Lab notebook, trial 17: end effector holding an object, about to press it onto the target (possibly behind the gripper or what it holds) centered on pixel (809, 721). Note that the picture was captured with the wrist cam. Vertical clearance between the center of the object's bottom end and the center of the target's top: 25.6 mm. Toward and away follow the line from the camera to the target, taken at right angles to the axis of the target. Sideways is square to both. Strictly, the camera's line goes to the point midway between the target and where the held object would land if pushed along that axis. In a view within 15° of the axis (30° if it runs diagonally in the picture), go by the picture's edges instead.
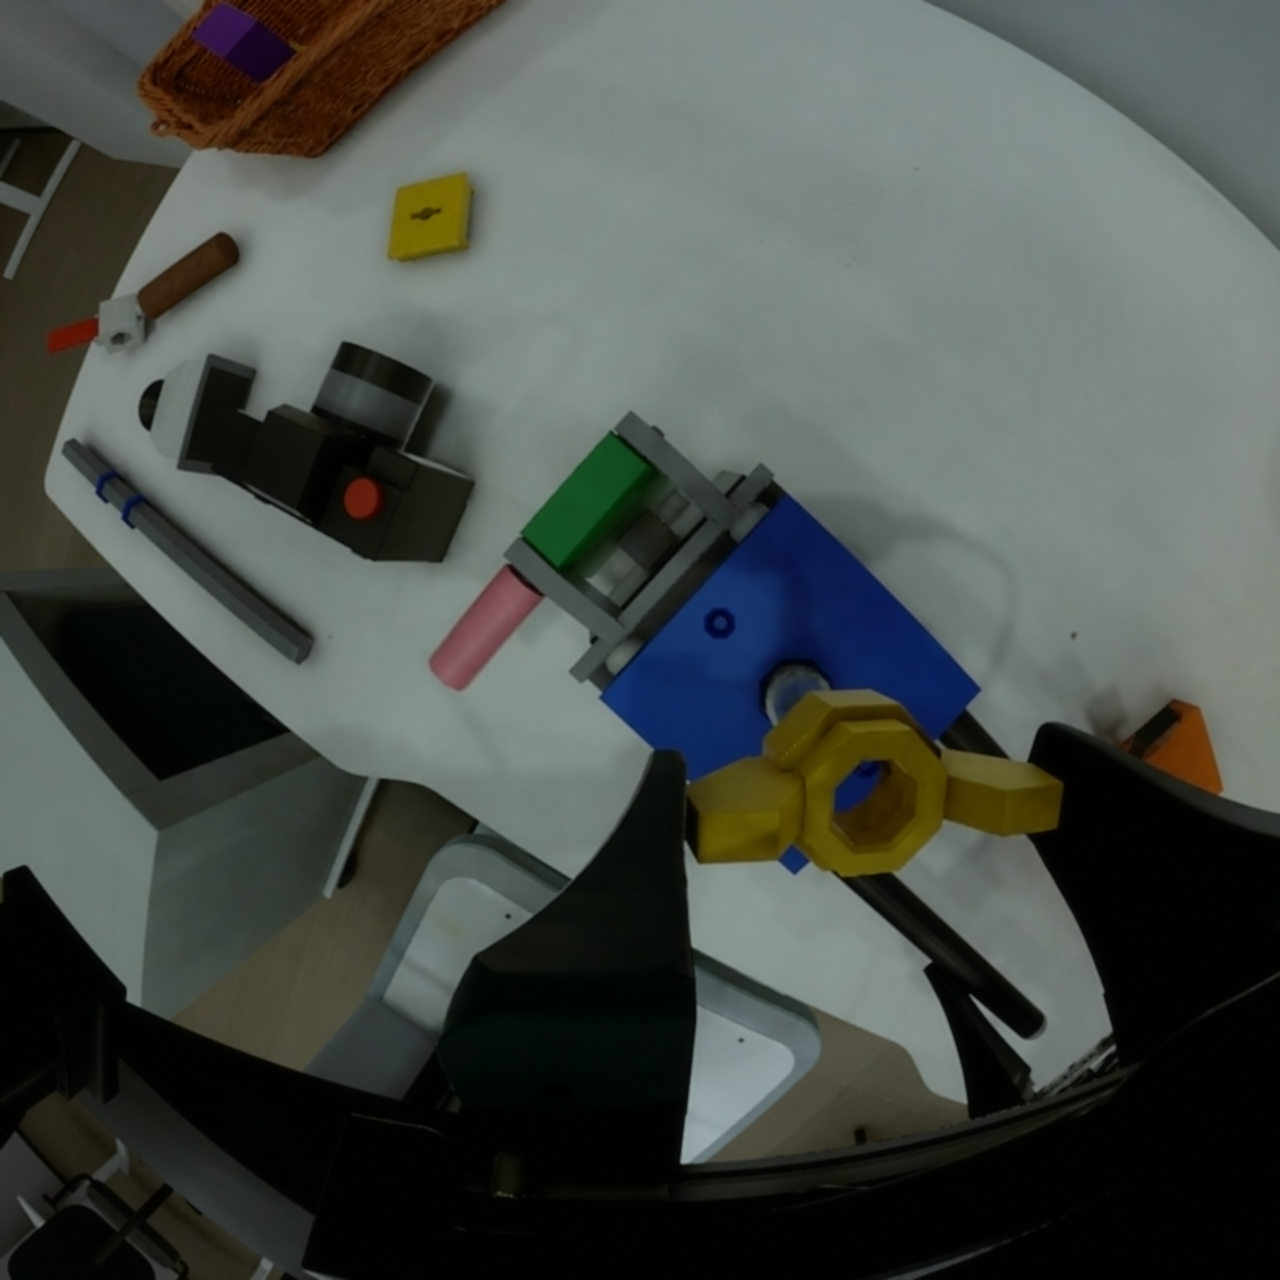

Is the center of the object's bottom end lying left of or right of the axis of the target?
Right
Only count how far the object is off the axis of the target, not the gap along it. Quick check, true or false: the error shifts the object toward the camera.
False
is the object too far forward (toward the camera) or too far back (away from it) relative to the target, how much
too far back, 5.0 mm
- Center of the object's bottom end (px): (836, 765)
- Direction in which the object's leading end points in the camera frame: [0.00, -0.08, 1.00]
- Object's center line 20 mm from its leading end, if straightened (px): (851, 796)
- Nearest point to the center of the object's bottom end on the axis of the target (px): (822, 748)
